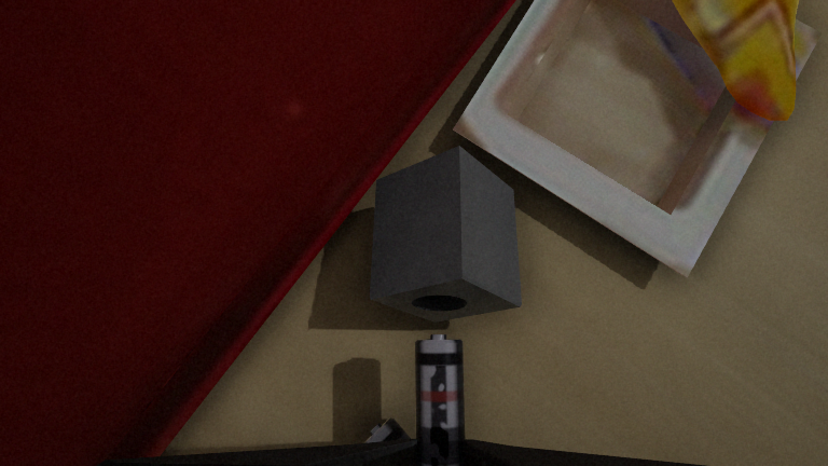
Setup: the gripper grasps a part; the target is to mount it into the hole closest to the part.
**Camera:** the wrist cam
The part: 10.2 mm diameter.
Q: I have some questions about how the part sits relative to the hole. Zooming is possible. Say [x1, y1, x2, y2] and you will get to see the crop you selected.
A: [310, 206, 570, 466]
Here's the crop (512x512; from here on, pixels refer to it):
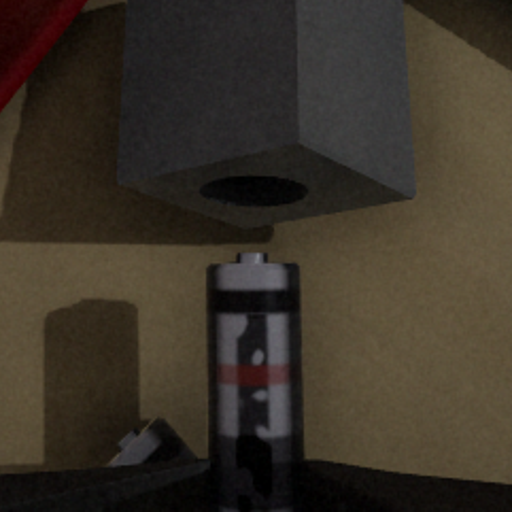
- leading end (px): (252, 253)
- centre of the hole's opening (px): (253, 192)
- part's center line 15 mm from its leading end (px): (255, 397)
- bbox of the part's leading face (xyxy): [205, 251, 299, 254]
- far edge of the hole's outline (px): (253, 207)
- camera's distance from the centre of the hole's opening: 11.6 cm
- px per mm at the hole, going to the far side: 2.5
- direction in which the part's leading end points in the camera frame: [-0.01, -0.99, 0.16]
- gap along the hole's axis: 0.008 m
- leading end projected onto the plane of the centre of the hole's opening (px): (252, 183)
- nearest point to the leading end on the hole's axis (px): (253, 260)

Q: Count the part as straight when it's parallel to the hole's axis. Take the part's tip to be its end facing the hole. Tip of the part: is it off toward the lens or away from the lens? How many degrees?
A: Toward the lens, 15°

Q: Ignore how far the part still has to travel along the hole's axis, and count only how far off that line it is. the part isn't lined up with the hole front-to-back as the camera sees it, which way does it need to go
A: back, away from the camera

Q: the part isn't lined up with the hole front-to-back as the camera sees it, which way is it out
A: forward, toward the camera

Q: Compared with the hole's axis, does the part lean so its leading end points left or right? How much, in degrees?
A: 1° left
